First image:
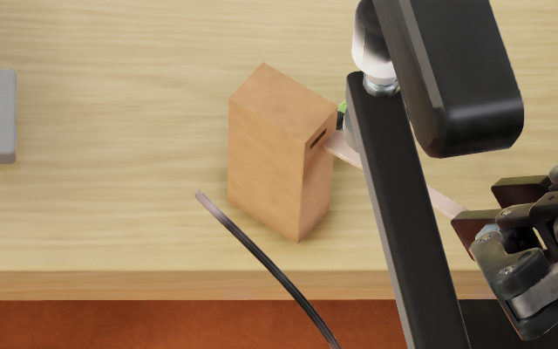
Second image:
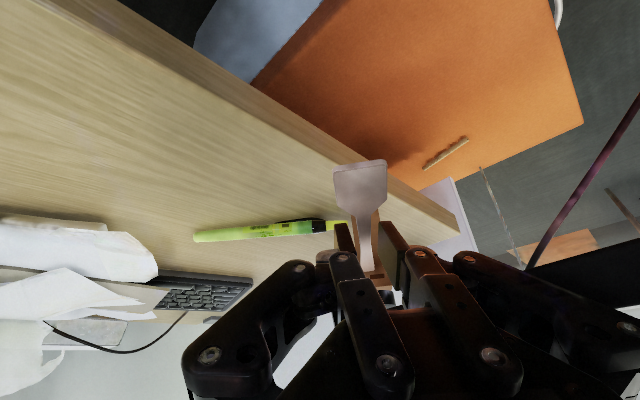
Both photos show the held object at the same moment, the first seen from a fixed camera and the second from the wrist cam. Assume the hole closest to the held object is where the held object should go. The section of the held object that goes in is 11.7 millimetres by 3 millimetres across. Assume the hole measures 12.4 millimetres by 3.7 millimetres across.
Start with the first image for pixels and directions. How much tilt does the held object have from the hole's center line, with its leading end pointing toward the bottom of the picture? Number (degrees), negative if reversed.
0
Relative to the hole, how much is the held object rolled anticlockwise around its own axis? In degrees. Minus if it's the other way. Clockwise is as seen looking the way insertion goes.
0
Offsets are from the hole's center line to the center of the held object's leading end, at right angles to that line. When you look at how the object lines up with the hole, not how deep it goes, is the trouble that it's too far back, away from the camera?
Yes
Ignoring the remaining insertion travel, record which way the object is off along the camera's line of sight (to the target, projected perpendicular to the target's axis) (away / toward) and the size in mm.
Away, 8.7 mm
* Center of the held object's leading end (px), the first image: (328, 137)
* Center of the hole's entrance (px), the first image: (318, 138)
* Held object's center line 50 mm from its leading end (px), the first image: (423, 193)
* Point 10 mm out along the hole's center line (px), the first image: (337, 149)
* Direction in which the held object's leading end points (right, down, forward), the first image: [-0.81, -0.49, 0.32]
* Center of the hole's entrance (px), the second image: (377, 276)
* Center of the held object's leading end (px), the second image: (367, 269)
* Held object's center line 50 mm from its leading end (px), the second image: (365, 249)
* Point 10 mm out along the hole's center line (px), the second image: (377, 273)
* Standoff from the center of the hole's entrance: 1.0 mm
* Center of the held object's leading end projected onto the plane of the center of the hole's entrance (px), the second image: (367, 270)
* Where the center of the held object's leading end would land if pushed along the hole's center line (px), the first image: (326, 136)
